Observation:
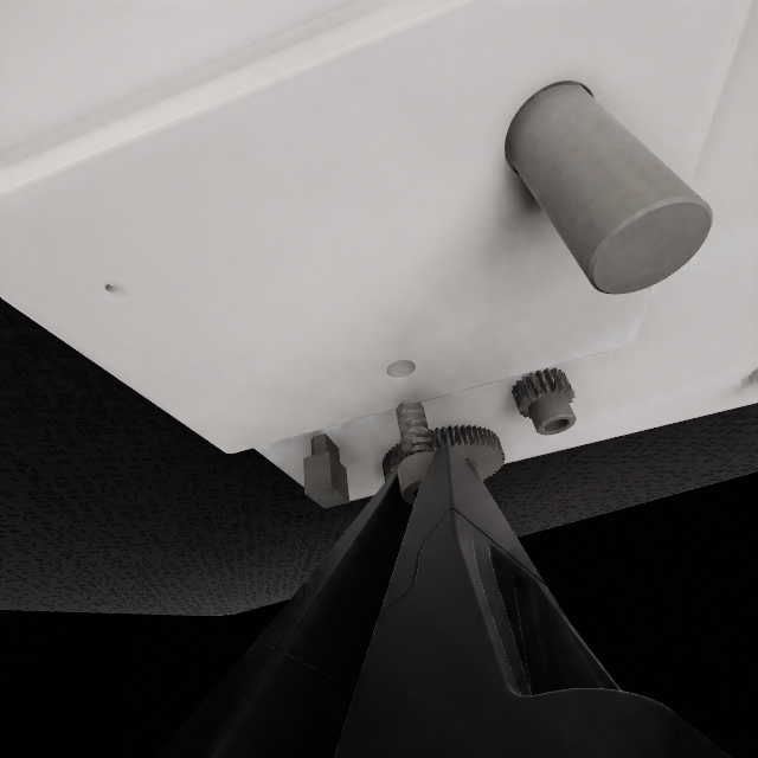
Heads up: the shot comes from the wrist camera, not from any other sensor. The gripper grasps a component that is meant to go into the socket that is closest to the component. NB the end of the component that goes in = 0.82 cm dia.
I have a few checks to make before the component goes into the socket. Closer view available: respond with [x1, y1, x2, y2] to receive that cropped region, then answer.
[340, 320, 550, 530]
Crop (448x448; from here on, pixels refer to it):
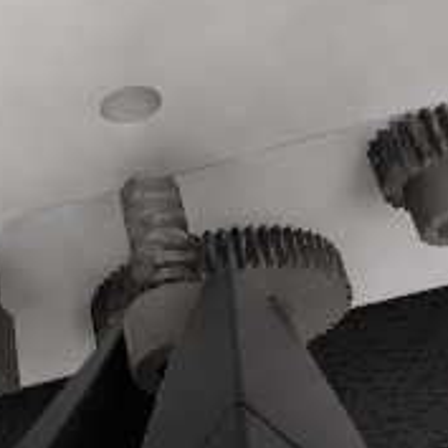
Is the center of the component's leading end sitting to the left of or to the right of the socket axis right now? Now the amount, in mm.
0.0 mm
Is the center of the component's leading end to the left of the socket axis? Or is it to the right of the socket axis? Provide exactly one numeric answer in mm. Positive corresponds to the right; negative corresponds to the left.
0.0
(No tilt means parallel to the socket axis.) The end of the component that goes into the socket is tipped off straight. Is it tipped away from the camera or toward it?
away
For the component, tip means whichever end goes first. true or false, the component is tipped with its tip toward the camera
false
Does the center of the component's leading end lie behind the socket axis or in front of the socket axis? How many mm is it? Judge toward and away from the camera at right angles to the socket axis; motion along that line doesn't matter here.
0.0 mm
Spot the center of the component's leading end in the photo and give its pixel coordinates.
[149, 191]
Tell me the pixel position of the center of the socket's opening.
[130, 106]
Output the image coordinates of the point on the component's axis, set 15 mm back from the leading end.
[167, 278]
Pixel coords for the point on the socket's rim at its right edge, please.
[161, 99]
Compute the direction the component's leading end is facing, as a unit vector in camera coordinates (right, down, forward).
[-0.10, -0.67, 0.73]
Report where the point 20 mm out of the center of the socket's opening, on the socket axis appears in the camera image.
[155, 223]
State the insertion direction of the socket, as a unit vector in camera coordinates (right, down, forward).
[-0.14, -0.80, 0.58]
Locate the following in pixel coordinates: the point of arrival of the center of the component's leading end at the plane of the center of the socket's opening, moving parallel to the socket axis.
[130, 106]
